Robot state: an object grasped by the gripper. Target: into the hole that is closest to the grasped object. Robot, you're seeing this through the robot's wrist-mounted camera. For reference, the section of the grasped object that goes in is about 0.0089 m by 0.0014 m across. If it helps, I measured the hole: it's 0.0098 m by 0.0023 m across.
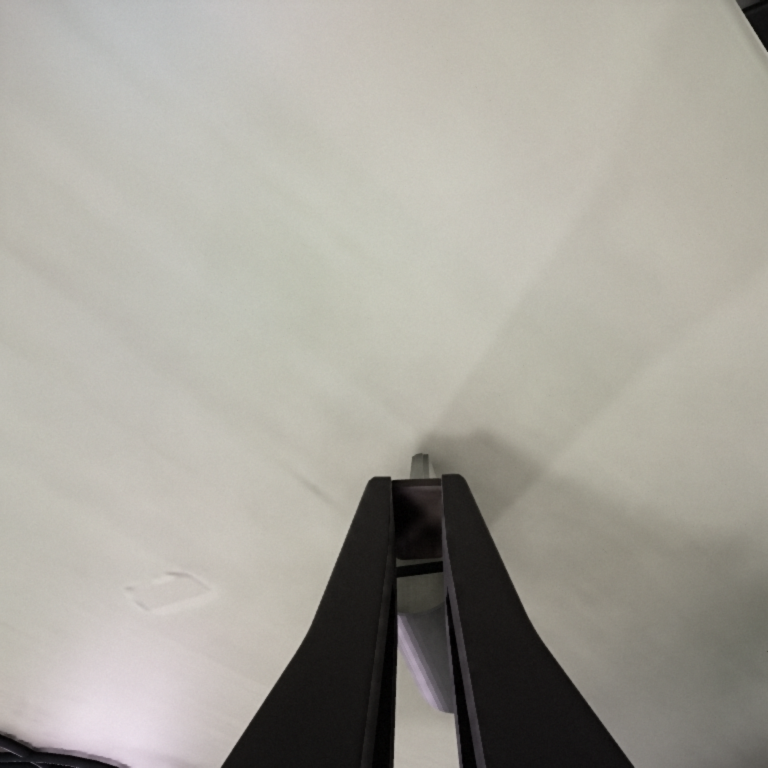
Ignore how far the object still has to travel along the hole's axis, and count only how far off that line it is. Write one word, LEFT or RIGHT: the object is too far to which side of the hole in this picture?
RIGHT
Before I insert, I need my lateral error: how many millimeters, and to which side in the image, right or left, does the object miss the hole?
2 mm, right
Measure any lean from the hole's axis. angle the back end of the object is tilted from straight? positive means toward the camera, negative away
+9°
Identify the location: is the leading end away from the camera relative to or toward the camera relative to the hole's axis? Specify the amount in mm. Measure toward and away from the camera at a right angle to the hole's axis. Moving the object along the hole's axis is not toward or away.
Toward, 1 mm
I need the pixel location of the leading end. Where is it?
[420, 556]
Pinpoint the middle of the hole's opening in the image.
[415, 569]
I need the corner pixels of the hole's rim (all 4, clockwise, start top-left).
[388, 567], [443, 560], [443, 571], [388, 578]
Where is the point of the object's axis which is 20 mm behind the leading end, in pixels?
[414, 483]
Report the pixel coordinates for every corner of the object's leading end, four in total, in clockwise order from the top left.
[395, 553], [445, 551], [445, 559], [395, 560]
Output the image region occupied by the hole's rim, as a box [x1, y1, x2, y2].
[388, 560, 443, 578]
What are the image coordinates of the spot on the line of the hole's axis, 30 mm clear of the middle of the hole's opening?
[364, 448]
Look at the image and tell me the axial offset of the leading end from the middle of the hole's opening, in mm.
4 mm
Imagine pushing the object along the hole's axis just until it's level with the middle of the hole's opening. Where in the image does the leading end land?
[425, 569]
